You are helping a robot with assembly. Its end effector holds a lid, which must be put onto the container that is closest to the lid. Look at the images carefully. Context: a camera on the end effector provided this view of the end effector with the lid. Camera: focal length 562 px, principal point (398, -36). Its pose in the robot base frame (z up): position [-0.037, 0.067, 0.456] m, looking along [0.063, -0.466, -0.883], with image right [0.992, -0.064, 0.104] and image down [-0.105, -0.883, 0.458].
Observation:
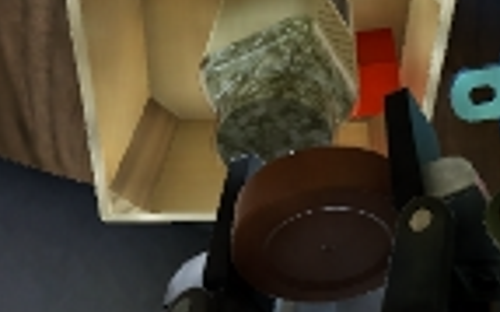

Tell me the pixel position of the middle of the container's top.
(274, 146)

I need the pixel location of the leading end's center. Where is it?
(327, 207)

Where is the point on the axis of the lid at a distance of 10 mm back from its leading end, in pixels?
(328, 244)

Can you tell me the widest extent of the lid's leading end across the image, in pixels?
182 px

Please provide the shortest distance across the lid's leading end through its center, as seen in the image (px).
116 px

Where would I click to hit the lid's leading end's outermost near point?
(334, 143)

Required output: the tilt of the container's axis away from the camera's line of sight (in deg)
45°

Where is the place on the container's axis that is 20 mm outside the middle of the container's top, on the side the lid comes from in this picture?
(268, 202)

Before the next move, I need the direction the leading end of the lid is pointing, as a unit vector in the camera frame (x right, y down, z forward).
[-0.12, -0.51, 0.85]

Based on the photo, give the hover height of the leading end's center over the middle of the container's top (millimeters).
27.9 mm

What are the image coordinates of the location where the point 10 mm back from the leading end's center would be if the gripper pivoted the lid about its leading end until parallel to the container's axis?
(327, 243)

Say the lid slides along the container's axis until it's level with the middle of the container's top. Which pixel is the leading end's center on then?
(328, 127)

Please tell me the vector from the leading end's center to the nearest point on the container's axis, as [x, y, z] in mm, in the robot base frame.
[-16.4, -4.7, 0.0]

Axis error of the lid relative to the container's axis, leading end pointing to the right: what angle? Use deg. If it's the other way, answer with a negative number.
-2

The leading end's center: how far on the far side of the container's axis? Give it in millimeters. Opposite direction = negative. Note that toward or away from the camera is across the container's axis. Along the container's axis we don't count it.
-7.7

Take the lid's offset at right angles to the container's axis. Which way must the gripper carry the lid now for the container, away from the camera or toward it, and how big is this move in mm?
Away from the camera, 7.7 mm.

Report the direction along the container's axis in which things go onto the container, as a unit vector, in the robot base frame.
[0.00, 0.00, -1.00]

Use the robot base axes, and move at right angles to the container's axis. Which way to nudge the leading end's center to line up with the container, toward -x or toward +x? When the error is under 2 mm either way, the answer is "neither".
-x

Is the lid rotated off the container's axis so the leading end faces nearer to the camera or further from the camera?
nearer

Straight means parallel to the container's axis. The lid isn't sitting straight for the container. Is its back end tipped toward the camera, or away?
Away
